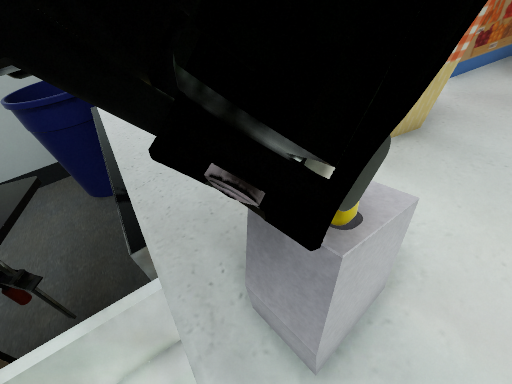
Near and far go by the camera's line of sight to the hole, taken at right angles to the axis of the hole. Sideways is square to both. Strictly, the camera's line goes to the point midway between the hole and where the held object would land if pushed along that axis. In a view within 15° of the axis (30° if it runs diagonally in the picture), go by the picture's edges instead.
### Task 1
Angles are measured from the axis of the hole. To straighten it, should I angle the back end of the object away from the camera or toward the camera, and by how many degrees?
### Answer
Away from the camera, 7.3 degrees
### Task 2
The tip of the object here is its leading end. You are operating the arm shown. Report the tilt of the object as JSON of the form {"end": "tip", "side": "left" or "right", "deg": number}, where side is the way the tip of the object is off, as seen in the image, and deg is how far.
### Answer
{"end": "tip", "side": "right", "deg": 3.2}
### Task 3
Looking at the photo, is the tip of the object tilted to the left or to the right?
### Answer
To the right.
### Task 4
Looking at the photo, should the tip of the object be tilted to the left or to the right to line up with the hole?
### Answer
To the left.
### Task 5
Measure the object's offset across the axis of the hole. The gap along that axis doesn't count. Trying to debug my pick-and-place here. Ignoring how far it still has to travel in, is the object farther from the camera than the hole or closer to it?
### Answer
Closer
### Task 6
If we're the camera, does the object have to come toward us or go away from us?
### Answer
away from us
